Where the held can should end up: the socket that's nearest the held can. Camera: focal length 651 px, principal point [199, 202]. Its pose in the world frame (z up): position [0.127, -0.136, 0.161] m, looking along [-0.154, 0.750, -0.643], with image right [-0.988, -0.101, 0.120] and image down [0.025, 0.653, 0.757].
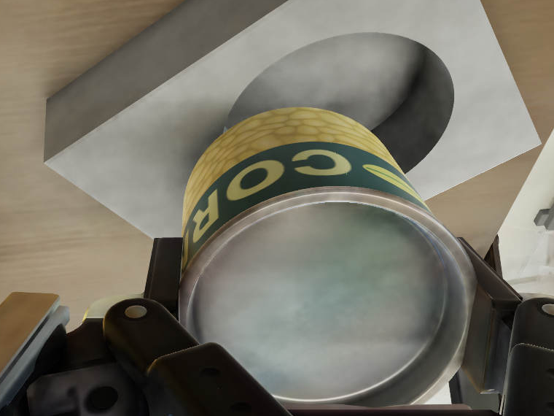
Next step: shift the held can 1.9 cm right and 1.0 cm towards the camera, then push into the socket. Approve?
Not yet. Tilt the held can's back end 25° away from the camera, pivoting on its leading end. Then make that move, and guide it straight in.

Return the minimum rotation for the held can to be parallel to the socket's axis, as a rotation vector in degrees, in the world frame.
[-23, -9, 0]

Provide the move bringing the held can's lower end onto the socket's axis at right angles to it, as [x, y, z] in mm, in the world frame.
[-13.3, -17.5, 0.0]

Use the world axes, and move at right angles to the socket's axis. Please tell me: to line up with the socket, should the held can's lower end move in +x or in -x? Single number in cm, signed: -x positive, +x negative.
1.3

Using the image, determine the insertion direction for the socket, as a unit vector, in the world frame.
[0.00, 0.00, -1.00]

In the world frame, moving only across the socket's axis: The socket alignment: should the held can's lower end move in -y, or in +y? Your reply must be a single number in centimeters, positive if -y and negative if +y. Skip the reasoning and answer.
1.7

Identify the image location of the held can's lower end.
[292, 211]

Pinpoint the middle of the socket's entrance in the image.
[337, 130]

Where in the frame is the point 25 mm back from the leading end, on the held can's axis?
[304, 255]

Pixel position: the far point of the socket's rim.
[354, 198]

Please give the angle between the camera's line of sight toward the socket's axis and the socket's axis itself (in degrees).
47

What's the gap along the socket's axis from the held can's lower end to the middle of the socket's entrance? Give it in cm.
1.5 cm

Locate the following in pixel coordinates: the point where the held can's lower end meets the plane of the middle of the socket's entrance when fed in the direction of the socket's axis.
[281, 173]
